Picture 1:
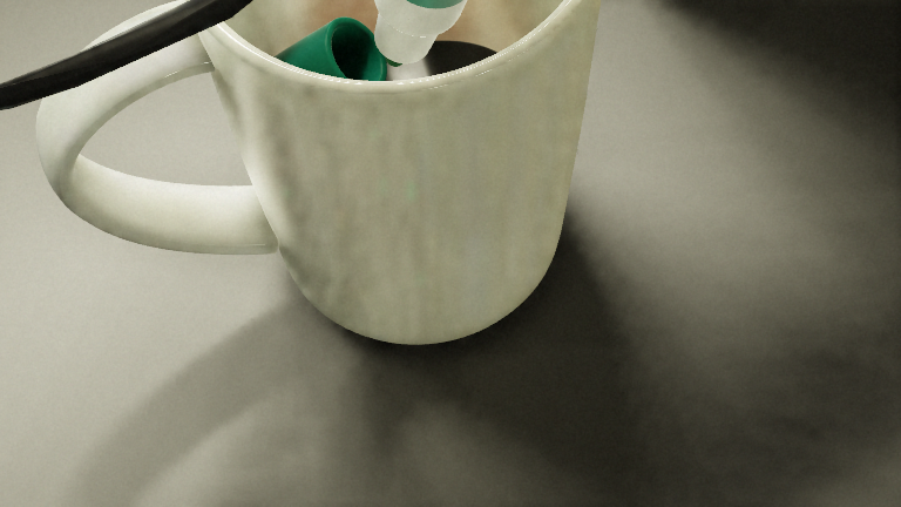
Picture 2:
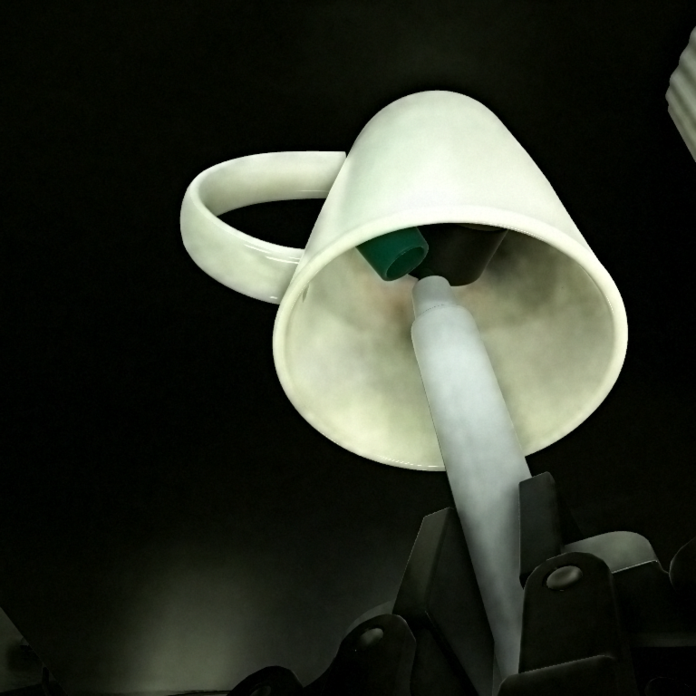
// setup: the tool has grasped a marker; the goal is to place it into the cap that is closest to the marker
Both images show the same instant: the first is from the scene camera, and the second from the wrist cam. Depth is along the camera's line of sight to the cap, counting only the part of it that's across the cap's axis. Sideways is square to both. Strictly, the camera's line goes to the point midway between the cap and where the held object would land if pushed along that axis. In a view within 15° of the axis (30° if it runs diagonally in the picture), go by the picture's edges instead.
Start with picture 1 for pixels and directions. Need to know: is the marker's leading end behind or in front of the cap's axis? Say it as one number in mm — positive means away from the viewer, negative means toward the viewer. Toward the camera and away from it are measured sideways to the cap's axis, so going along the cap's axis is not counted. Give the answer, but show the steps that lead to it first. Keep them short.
Picture 1: leading end at x=394, y=60, cap at x=357, y=55
Picture 2: leading end at x=424, y=271, cap at x=405, y=263
Let g be the gap along the axis, d the offset away from picture 1's camera, and s the offset downward in picture 1
s ≈ 4.7 mm
In picture 1 it looks 5.4 mm out along the axis: 0.76 g + 0.65 d = 5.4
In picture 2 it looks 3.1 mm across the axis (right is positive): 0.97 d - 0.23 s = 3.1
Solving: g = 3.4 mm, d = 4.3 mm
Final answer: +4.3
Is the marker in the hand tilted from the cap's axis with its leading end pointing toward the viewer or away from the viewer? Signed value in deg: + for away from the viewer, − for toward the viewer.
+20
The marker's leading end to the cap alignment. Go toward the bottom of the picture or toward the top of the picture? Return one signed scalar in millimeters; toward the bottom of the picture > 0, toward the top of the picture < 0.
-4.7
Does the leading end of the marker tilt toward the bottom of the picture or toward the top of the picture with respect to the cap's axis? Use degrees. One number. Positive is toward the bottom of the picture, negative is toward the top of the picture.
+20
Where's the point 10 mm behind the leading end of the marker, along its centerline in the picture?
x=405, y=32
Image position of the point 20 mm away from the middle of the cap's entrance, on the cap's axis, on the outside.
x=424, y=11
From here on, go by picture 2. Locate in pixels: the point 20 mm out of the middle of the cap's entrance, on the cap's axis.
x=444, y=318
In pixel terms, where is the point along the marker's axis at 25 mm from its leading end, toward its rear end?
x=444, y=336
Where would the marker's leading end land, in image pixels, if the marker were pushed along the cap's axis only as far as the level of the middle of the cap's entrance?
x=418, y=262
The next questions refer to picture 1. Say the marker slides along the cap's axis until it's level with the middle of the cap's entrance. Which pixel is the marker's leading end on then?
x=382, y=67
